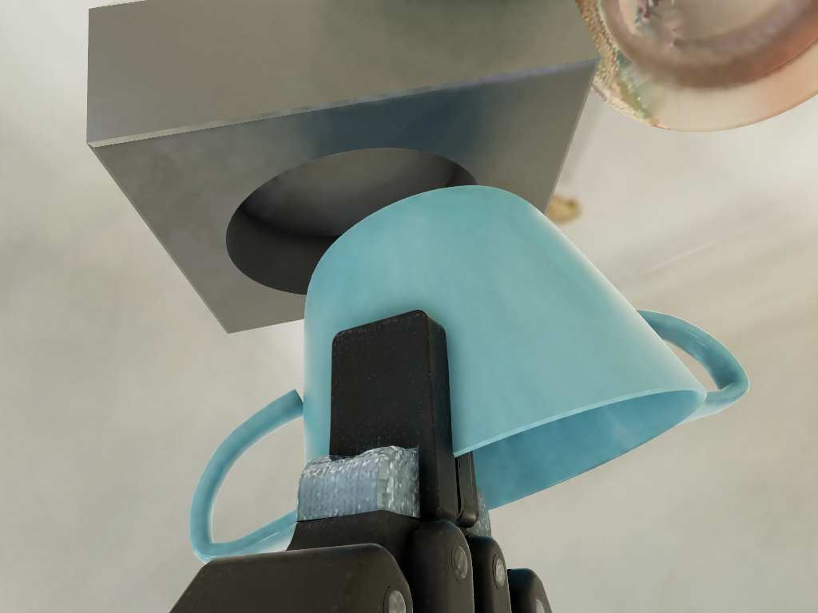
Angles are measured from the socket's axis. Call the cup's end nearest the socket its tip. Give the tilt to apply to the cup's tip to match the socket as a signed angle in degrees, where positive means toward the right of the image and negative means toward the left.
+7°

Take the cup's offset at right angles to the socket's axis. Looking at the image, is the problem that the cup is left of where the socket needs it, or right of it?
It's right of it.

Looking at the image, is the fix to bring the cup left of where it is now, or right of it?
The fix is to bring it left.

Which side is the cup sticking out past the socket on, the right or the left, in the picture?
right

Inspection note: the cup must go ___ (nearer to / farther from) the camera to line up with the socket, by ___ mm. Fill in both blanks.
Farther from, 13 mm

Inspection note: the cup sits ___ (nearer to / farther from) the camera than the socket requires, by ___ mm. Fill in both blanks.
Nearer to, 13 mm

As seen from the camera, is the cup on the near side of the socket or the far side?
near
